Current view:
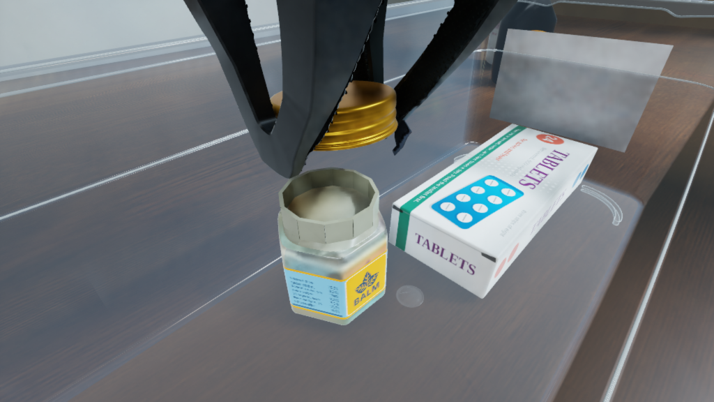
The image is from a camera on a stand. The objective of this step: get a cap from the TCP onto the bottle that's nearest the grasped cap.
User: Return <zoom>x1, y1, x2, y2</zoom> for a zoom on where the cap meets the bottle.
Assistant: <zoom>230, 40, 440, 250</zoom>
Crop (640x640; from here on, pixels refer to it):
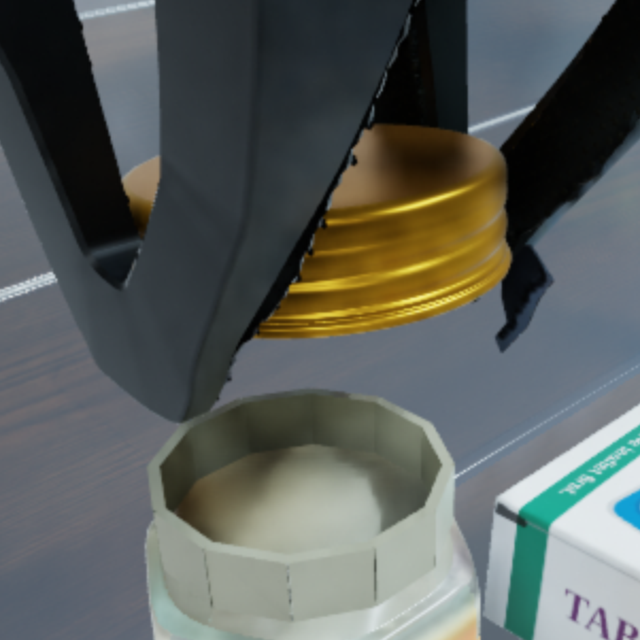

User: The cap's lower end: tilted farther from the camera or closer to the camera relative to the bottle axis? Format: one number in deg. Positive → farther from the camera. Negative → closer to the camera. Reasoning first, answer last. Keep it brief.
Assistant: If it were straight, the cap would be seen about 66° from end-on
It's seen about 72° from end-on
Its rear end leans 72 - 66 = 6° farther from the camera, so its lower end points closer to the camera
Answer: -6

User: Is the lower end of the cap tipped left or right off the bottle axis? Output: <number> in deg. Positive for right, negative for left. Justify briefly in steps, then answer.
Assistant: Lower end at (321, 269)
10 mm back along its center line: (312, 176)
If it were straight, that would be at (316, 178)
The difference has a component of 3.5 px left
At about 9.69 px/mm, that's 3.5 / 9.69 = 0.4 mm
Its rear end leans asin(0.4 / 10) = 2° that way, so its lower end points right
Answer: 2

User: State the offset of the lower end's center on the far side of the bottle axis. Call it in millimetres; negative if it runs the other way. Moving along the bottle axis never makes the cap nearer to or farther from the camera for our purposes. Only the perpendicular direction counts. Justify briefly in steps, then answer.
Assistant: Lower end at (321, 269), bottle at (300, 465)
Gap along the axis ≈ 21.3 mm
Pushed straight on, it lands at (330, 435)
Its miss has a component of 28.1 px farther from the camera
Scale that way ≈ 4.65 px/mm
Offset = 28.1 / 4.65 = 6.0 mm
Answer: 6.0

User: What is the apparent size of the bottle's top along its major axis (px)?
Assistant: 303

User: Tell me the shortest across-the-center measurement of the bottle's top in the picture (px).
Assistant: 170

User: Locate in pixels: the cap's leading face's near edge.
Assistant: (327, 339)

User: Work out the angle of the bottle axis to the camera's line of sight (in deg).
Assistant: 56

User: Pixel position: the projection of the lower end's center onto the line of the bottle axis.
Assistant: (287, 295)

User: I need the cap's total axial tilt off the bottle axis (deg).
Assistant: 6
